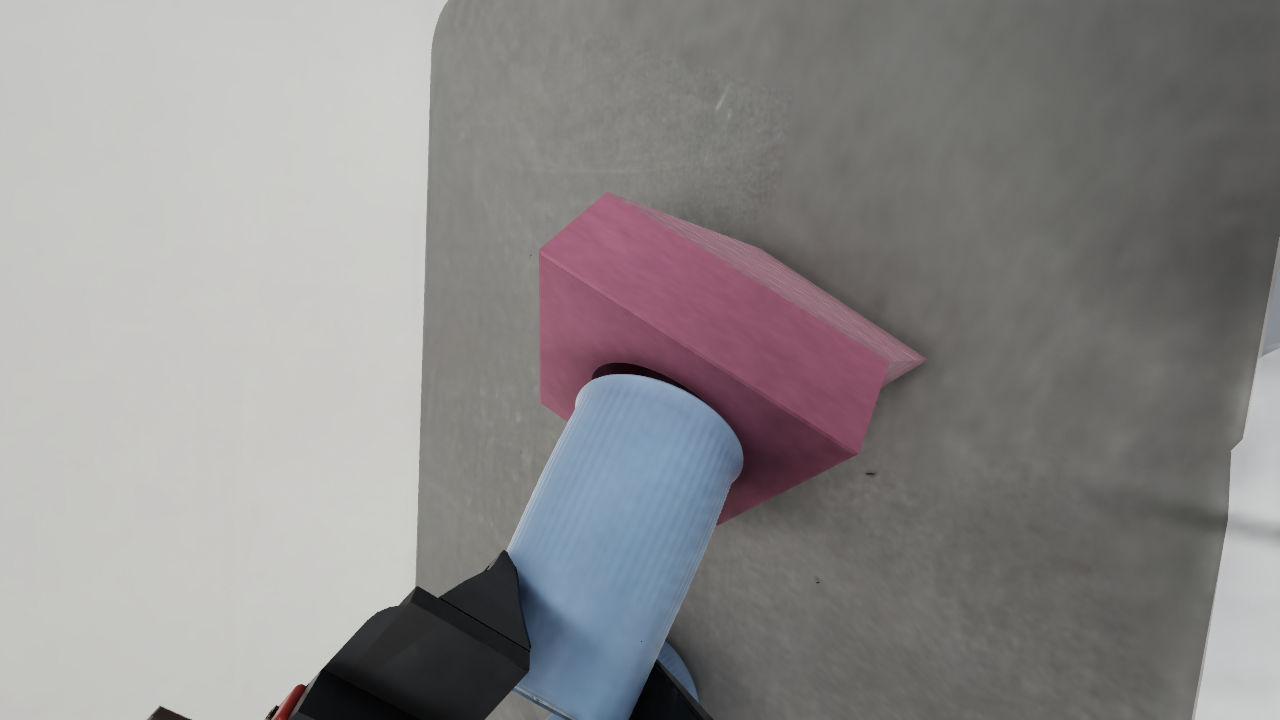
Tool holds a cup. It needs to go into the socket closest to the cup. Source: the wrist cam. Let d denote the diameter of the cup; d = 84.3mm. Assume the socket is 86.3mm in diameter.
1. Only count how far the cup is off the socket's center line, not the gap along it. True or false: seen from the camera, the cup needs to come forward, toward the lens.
False
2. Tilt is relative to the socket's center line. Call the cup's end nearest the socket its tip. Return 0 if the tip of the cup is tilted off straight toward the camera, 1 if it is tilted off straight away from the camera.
1
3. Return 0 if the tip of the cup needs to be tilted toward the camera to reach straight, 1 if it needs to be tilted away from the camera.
0
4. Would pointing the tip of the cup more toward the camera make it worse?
No
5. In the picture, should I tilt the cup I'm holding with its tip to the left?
No
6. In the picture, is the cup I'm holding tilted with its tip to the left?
Yes
